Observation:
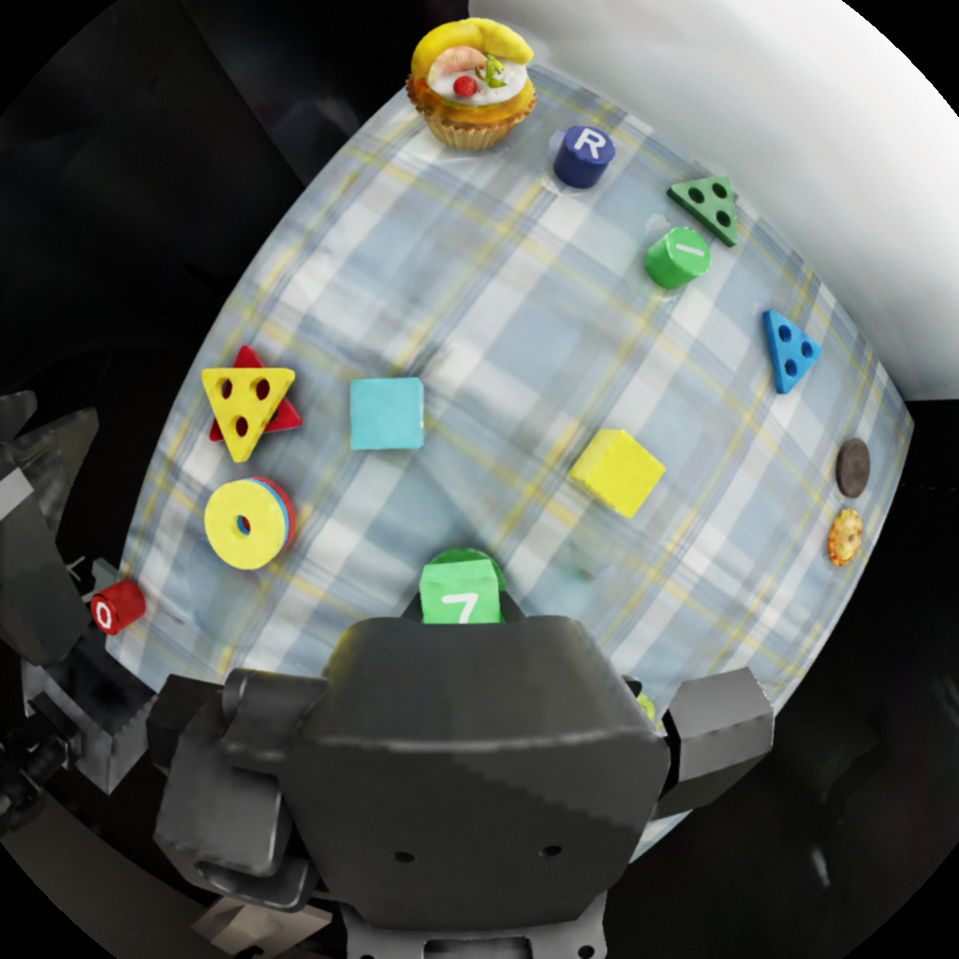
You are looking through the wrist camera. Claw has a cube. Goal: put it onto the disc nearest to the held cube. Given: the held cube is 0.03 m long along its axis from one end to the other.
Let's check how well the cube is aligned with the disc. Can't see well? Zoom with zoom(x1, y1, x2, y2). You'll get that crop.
zoom(370, 470, 540, 640)
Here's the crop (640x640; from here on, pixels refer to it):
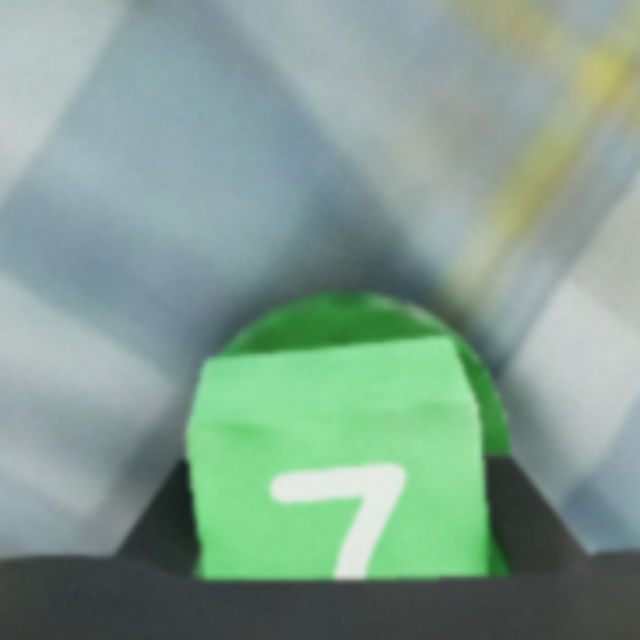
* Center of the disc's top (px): (349, 462)
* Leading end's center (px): (339, 464)
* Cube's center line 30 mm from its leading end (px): (345, 553)
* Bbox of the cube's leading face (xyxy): [203, 333, 472, 587]
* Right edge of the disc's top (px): (511, 450)
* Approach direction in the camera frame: [-0.07, -0.12, 0.99]
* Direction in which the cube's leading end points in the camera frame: [-0.06, -0.04, 1.00]
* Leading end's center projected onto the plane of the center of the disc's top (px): (336, 407)
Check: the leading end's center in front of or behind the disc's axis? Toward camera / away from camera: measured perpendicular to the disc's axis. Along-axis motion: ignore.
In front
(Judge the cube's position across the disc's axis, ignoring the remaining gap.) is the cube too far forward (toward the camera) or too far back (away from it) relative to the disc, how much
too far forward, 8.1 mm
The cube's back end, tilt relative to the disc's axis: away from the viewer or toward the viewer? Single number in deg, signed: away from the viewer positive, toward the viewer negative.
-5
